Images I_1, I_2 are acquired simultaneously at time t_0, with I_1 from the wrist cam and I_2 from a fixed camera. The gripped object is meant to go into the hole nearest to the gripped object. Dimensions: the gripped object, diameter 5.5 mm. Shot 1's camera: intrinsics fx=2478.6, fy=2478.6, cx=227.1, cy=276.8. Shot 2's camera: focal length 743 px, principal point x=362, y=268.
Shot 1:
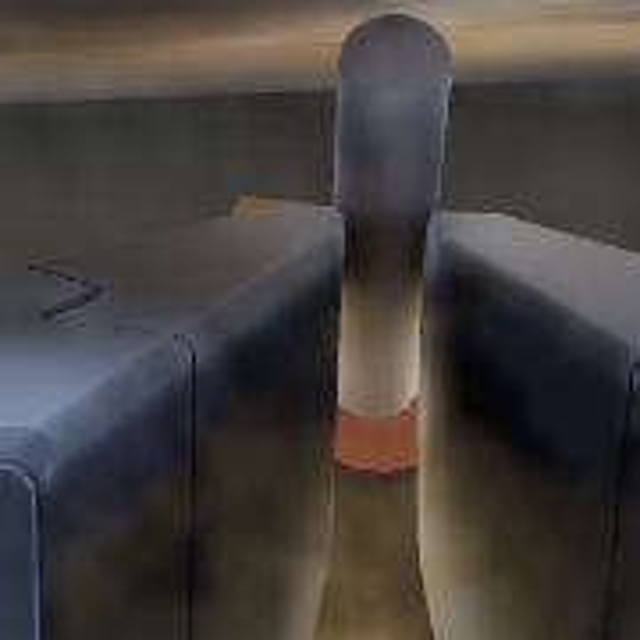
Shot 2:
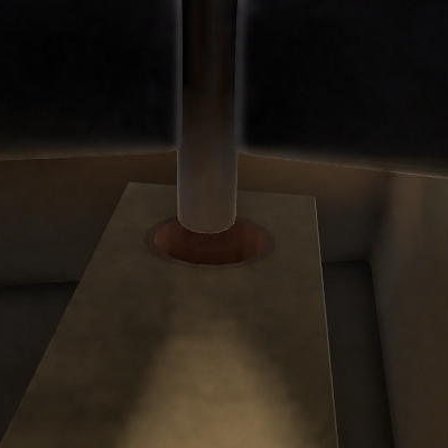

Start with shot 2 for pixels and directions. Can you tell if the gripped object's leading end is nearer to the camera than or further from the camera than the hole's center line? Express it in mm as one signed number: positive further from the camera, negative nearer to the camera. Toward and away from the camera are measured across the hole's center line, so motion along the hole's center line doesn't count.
-1

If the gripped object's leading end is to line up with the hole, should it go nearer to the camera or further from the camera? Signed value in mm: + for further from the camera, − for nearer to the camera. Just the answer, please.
+1

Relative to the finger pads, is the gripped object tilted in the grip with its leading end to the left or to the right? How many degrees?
0.0 deg

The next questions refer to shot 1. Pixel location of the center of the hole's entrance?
x=378, y=392

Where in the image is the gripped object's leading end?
x=373, y=381

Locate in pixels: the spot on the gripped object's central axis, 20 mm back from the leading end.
x=386, y=198

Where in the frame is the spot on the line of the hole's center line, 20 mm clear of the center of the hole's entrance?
x=397, y=200

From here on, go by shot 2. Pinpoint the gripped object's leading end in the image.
x=207, y=222

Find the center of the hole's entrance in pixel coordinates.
x=210, y=239

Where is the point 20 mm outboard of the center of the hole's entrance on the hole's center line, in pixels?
x=216, y=35

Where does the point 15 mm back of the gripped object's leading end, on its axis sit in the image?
x=208, y=71

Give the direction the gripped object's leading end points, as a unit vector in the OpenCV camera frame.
[-0.12, 0.86, 0.50]

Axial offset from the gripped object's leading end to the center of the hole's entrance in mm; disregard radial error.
2 mm

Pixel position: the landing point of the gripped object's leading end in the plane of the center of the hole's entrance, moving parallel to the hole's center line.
x=206, y=241

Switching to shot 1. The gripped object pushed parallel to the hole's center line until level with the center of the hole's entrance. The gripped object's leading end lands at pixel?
x=371, y=400

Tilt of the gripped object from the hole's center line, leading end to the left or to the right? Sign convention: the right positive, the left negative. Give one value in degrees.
+0.6

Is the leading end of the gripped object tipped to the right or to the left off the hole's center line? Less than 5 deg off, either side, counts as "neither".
neither
